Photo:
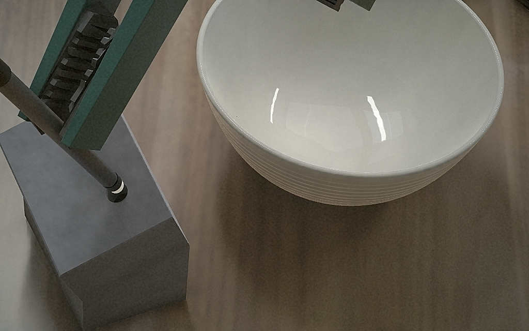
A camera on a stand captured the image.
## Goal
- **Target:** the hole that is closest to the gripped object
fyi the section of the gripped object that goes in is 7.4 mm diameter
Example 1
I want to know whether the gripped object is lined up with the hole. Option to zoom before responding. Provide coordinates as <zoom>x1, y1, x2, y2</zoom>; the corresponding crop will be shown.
<zoom>70, 130, 170, 230</zoom>
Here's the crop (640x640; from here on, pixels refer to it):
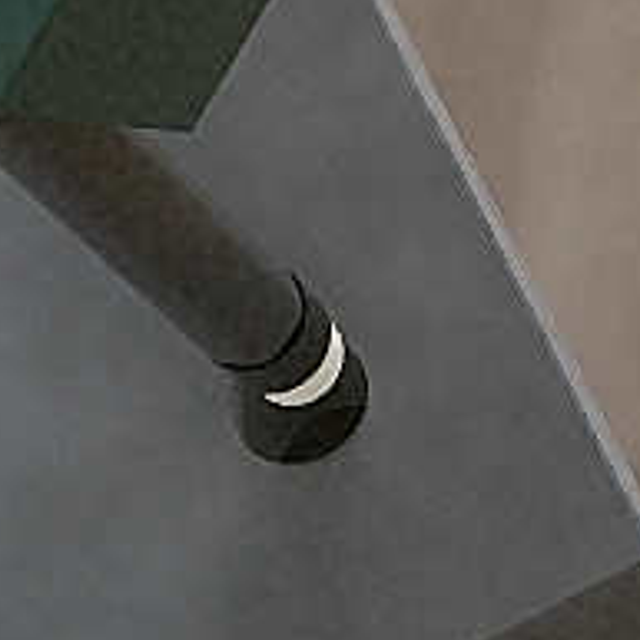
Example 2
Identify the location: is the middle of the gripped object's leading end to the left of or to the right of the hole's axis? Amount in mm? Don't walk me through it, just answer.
Right, 0.6 mm
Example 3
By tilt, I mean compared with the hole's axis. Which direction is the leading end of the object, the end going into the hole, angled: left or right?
right
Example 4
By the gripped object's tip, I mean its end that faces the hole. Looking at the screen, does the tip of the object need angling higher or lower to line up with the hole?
Lower
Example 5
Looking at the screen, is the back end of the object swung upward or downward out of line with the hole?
downward
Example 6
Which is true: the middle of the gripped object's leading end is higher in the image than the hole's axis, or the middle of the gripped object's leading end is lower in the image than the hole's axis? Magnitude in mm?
Higher, 1.5 mm
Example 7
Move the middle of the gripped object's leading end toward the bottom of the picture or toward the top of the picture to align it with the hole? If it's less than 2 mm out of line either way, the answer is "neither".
neither
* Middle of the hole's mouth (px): (298, 397)
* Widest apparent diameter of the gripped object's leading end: 99 px
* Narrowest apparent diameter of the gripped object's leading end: 89 px
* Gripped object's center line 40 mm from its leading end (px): (88, 163)
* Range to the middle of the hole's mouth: 54.0 cm
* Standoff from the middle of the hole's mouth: 2.2 mm
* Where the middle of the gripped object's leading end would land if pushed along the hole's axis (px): (308, 374)
